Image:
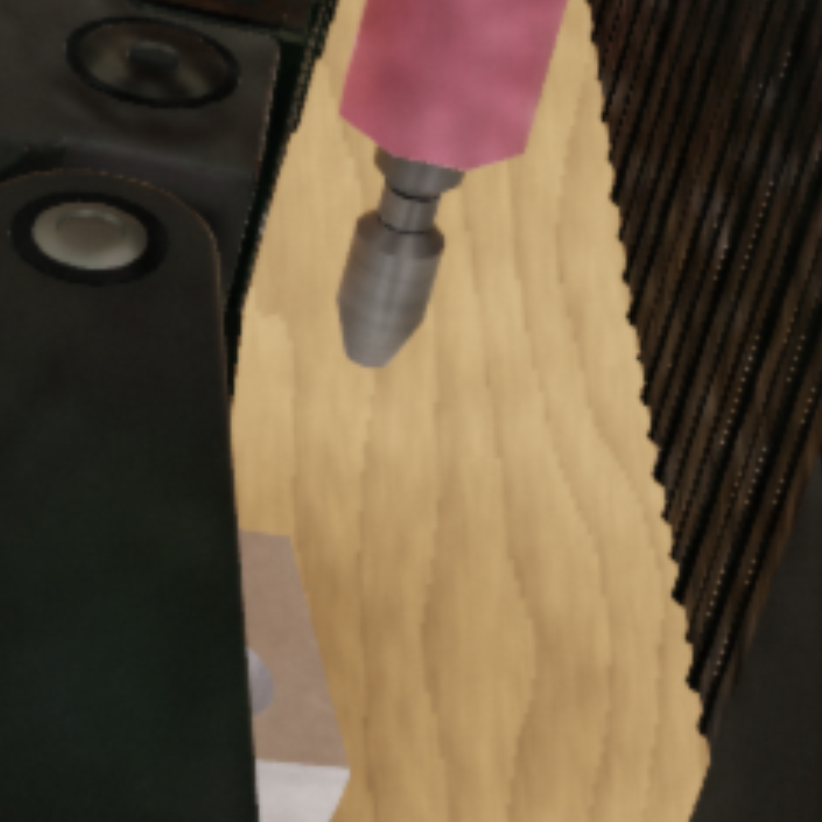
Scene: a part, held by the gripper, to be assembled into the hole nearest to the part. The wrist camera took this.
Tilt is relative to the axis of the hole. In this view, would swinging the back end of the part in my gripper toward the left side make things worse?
Yes

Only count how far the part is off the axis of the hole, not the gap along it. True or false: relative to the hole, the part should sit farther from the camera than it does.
True

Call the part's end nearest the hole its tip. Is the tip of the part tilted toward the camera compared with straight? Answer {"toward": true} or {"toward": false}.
{"toward": false}

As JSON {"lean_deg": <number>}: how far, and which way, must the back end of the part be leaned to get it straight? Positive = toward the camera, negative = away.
{"lean_deg": -2}
